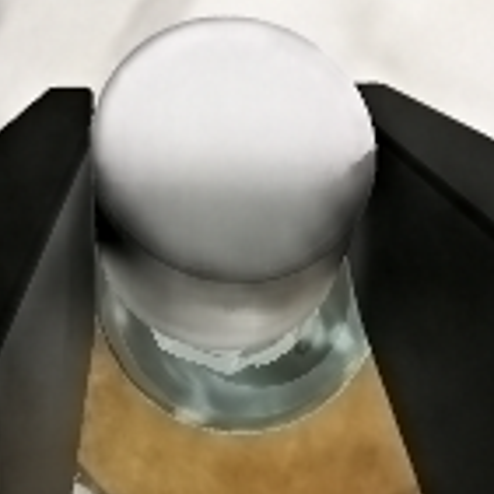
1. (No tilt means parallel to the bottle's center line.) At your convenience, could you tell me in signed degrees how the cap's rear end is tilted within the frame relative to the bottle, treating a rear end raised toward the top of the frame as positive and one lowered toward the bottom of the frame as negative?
+15.9°

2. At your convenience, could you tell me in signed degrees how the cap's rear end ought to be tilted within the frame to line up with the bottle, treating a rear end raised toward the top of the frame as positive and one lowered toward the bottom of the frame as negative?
-15.9°

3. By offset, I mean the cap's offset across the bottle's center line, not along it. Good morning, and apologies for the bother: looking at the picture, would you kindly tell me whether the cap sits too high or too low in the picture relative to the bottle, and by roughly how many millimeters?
Too high, by 4.6 mm

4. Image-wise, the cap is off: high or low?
High

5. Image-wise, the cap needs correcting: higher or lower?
Lower

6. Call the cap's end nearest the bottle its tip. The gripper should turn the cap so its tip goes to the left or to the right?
So the tip goes to the right.

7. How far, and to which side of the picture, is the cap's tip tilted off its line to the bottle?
6.7° to the left

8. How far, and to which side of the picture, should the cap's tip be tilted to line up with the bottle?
6.7° to the right
